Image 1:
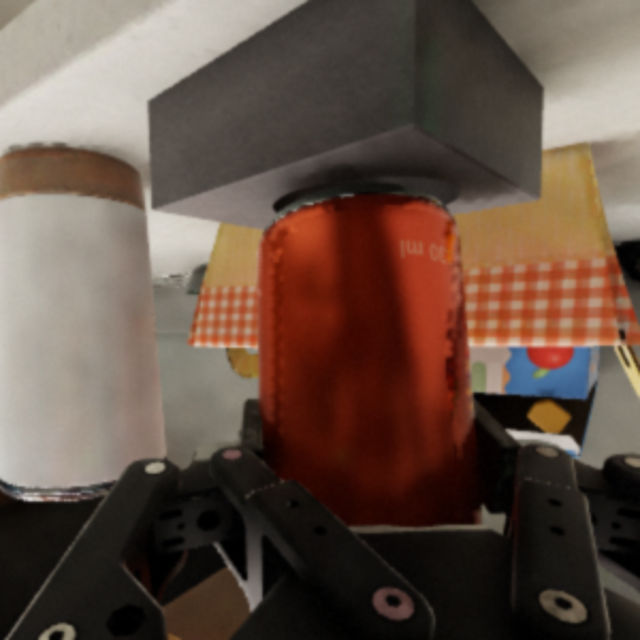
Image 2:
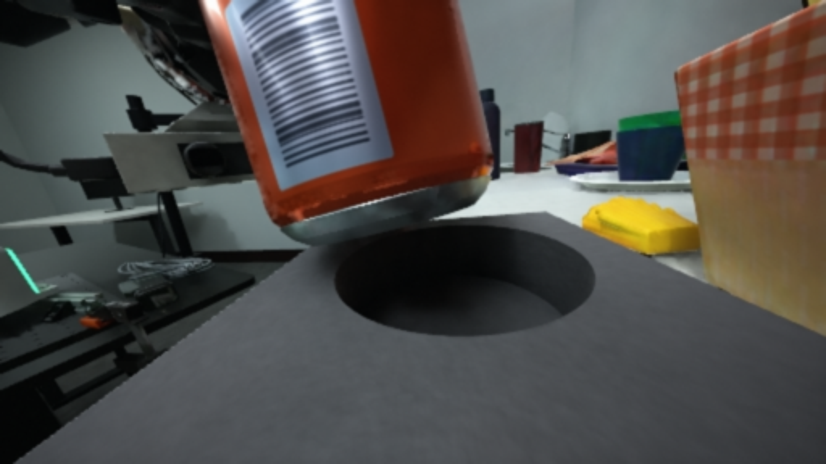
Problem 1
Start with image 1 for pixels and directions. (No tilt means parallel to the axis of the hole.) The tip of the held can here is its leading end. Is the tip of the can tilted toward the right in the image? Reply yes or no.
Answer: no

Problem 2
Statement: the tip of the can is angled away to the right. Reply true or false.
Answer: false

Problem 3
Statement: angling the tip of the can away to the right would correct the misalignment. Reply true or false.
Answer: true

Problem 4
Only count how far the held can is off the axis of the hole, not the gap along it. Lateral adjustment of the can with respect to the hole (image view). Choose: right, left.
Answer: Right

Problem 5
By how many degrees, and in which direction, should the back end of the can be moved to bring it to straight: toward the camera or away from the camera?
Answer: 13°, away from the camera

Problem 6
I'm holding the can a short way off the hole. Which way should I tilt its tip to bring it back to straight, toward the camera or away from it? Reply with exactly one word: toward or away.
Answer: toward

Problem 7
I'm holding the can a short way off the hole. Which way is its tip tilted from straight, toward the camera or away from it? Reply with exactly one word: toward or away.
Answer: away

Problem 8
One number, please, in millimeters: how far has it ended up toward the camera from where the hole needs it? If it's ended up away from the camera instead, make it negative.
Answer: +18.3 mm

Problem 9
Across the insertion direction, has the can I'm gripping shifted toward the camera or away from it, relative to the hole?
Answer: It has shifted toward the camera.
